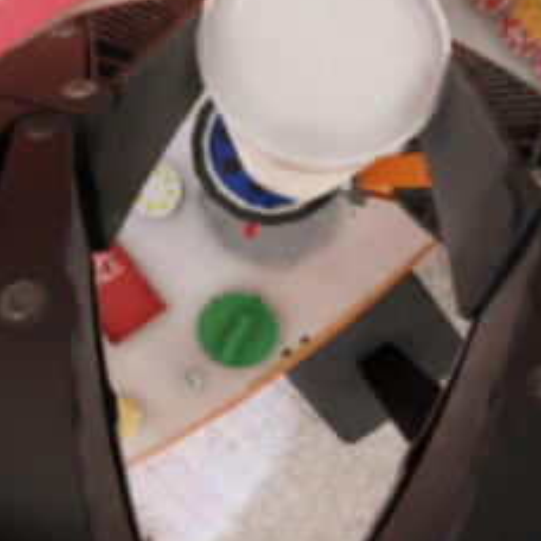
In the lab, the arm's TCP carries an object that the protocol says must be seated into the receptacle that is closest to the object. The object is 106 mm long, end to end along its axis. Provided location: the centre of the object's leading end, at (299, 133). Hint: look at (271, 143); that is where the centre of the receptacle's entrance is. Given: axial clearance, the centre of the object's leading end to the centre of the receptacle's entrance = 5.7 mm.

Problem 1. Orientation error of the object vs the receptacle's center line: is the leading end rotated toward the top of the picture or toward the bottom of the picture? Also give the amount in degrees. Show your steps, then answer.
Leading end at (299, 133)
50 mm back along its center line: (308, 102)
If it were straight, that would be at (309, 104)
The difference has a component of 1.0 px toward the top of the picture
At about 2.69 px/mm, that's 1.0 / 2.69 = 0.4 mm
Its back end leans asin(0.4 / 50) = 0° that way
=> 0°

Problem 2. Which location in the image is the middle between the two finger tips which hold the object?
(322, 46)

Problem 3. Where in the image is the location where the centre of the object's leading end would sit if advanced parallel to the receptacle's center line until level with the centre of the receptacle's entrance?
(298, 136)
